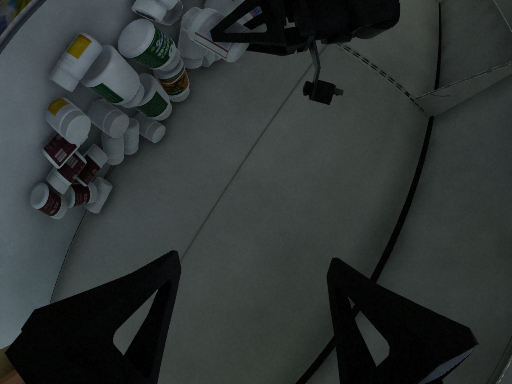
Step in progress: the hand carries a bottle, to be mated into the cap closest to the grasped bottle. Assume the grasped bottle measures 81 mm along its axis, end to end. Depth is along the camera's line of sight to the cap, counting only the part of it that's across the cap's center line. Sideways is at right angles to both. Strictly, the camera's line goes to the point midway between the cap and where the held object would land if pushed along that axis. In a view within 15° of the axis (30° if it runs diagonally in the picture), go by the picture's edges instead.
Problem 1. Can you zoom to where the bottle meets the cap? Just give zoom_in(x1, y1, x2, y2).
zoom_in(110, 0, 250, 140)
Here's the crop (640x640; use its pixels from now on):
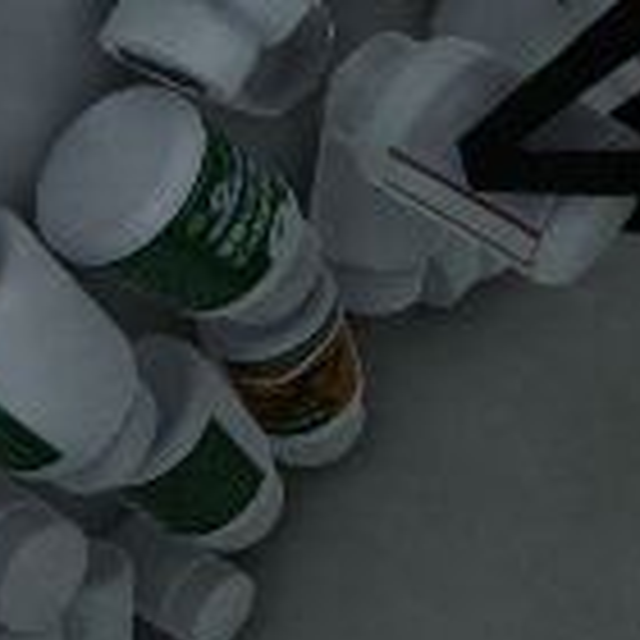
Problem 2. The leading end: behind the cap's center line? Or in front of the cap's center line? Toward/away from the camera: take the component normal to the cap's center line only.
in front
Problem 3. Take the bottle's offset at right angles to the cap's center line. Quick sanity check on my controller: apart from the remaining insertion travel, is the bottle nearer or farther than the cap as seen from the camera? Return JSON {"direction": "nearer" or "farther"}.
{"direction": "nearer"}
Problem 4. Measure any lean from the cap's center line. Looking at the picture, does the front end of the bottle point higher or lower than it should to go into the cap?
higher
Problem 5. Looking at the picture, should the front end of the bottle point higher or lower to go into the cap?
lower
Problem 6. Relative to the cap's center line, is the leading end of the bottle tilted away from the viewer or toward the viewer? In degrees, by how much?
toward, 6 degrees
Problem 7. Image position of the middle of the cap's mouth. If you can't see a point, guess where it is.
(286,56)
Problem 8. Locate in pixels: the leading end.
(365,84)
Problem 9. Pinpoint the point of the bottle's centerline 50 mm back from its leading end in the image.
(509,161)
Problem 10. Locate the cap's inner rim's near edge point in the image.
(248,45)
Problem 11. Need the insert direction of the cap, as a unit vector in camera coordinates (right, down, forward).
[-0.84, -0.54, -0.01]
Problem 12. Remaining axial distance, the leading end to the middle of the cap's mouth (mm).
34.9 mm
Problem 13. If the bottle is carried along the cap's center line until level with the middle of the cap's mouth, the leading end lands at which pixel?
(275,55)
